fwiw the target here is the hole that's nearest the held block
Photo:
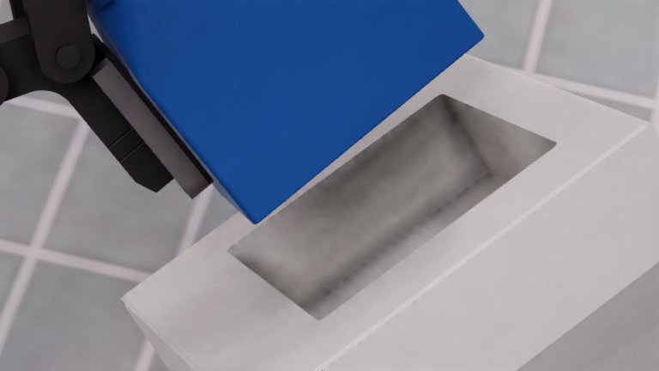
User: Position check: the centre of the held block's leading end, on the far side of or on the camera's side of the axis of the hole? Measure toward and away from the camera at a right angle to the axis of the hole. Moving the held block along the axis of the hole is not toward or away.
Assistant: Camera's side

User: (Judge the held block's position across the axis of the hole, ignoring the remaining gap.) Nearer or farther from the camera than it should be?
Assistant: nearer

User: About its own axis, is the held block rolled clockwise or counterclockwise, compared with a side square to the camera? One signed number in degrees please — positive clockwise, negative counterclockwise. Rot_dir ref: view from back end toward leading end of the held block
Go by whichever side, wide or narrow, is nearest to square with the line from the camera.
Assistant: -5

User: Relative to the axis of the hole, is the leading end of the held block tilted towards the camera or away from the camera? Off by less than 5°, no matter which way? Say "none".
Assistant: Towards

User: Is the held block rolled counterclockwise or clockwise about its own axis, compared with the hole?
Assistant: Clockwise

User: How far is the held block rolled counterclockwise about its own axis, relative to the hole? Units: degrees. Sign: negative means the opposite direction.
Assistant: -5

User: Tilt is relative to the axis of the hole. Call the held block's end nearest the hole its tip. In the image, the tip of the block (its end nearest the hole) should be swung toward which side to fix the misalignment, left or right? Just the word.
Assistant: left

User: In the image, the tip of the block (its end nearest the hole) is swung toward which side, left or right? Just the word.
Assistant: right

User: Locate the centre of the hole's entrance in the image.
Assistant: (384, 199)

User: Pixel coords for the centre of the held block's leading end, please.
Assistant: (346, 120)

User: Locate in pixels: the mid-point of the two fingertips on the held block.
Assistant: (308, 75)

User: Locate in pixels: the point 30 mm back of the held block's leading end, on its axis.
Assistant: (261, 13)

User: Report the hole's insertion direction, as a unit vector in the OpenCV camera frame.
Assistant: [0.50, 0.79, 0.36]

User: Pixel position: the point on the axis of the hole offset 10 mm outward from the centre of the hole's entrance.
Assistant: (362, 164)

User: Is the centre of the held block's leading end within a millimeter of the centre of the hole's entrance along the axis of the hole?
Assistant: No

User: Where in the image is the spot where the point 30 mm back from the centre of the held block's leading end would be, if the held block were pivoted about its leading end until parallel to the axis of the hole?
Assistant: (277, 8)

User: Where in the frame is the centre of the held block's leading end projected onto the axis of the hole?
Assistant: (334, 119)

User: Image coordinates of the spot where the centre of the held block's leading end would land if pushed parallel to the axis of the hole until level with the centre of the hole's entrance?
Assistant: (395, 200)
